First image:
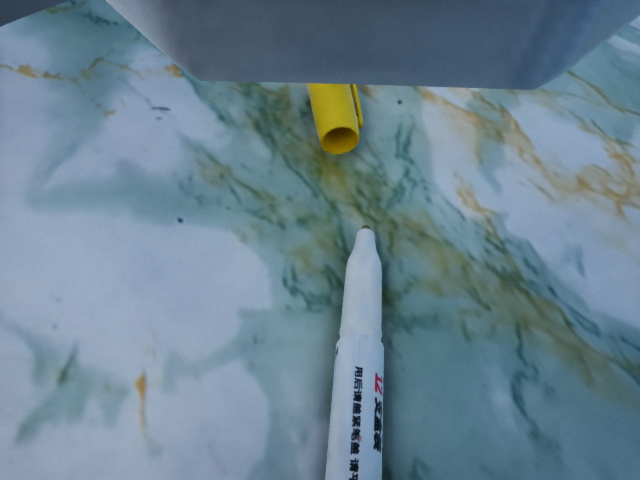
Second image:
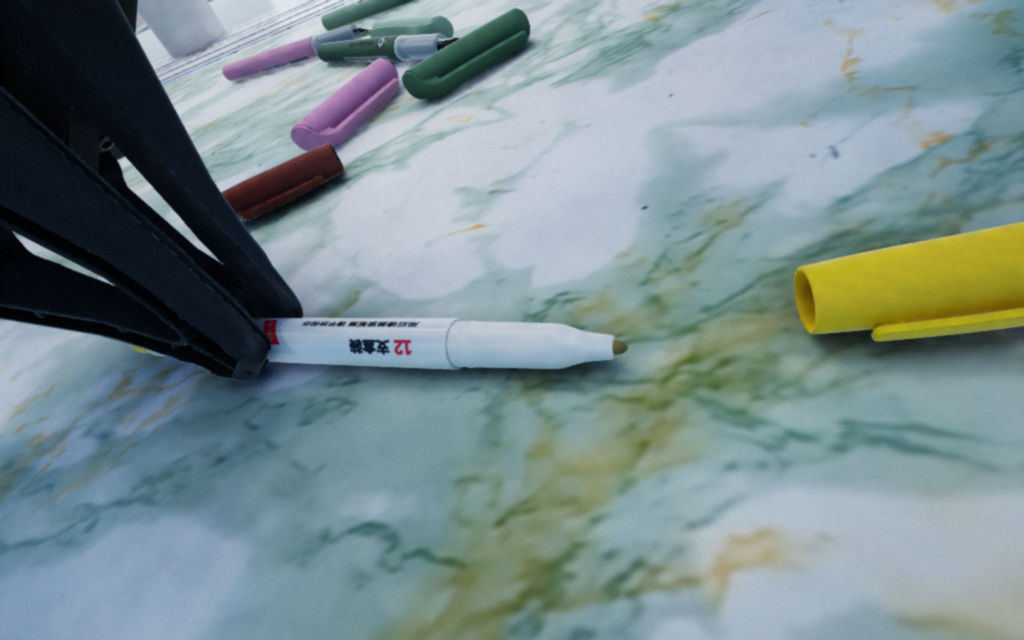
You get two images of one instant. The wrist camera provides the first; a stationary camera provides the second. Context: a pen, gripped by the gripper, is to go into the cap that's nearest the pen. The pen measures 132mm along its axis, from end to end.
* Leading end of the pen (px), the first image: [366, 225]
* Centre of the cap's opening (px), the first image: [340, 140]
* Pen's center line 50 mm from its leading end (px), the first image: [356, 426]
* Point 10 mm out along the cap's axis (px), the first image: [345, 168]
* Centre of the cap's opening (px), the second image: [804, 300]
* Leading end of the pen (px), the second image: [627, 347]
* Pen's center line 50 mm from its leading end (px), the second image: [386, 342]
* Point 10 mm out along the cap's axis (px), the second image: [735, 311]
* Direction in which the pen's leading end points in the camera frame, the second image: [0.91, 0.00, -0.41]
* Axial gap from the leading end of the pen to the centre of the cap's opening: 27.4 mm
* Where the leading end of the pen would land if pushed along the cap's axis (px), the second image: [809, 320]
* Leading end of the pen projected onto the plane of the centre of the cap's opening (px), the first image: [348, 145]
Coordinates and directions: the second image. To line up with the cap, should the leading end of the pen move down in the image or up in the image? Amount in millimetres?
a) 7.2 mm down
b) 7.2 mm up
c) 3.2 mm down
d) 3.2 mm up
d
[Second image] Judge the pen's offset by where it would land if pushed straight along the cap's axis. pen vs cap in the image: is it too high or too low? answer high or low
low
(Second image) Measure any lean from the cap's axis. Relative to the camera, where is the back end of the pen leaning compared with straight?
Away from the camera
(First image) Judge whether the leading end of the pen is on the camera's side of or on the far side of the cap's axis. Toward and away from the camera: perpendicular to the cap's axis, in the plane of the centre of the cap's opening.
Far side
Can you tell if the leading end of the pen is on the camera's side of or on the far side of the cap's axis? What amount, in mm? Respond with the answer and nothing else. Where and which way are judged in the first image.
Far side, 2.6 mm
